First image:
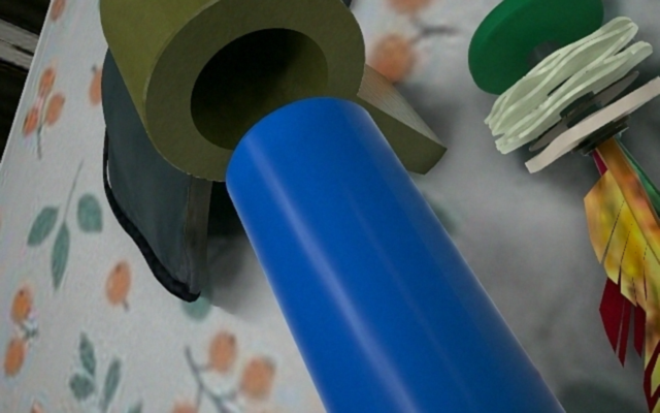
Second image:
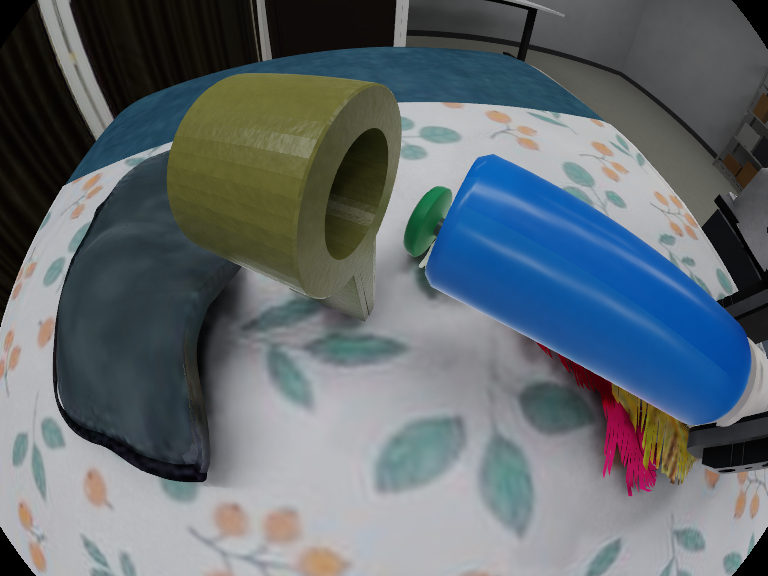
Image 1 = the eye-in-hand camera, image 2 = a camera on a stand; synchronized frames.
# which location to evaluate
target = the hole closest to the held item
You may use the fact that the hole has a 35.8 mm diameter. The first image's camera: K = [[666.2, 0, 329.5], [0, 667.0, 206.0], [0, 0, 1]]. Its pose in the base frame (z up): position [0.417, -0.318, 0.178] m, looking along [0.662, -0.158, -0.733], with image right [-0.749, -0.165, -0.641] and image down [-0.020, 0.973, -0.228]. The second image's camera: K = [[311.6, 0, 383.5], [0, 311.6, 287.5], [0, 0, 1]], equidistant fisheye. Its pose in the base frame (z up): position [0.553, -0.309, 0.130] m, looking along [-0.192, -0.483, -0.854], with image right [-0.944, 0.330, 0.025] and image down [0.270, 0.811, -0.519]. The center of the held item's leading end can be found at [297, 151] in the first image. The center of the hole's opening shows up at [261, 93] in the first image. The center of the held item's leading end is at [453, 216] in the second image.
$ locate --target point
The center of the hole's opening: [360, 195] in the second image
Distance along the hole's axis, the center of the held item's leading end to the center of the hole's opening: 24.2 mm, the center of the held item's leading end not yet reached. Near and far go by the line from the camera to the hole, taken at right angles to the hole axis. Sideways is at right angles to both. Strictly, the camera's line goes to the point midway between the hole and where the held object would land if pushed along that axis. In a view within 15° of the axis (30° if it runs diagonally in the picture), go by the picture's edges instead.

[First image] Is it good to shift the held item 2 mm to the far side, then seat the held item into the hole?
Not yet. Swing the held item's tail end 3 deg right and 5 deg to the near side, pivoting on its leading end. Then make that move, and push it straight in.
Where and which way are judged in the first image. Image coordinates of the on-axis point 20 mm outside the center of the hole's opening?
[294, 144]
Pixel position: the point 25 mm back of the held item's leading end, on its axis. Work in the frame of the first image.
[345, 239]
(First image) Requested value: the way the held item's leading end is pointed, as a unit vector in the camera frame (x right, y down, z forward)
[-0.41, -0.75, 0.52]
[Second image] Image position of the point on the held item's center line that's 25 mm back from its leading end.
[545, 263]
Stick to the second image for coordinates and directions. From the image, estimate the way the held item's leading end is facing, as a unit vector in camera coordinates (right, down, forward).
[-0.87, -0.45, 0.18]
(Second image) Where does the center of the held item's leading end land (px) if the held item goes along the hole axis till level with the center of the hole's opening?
[362, 186]
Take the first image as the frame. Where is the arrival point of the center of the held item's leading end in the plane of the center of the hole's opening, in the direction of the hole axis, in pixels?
[256, 87]
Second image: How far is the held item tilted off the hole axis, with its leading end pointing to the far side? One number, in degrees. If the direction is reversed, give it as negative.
1
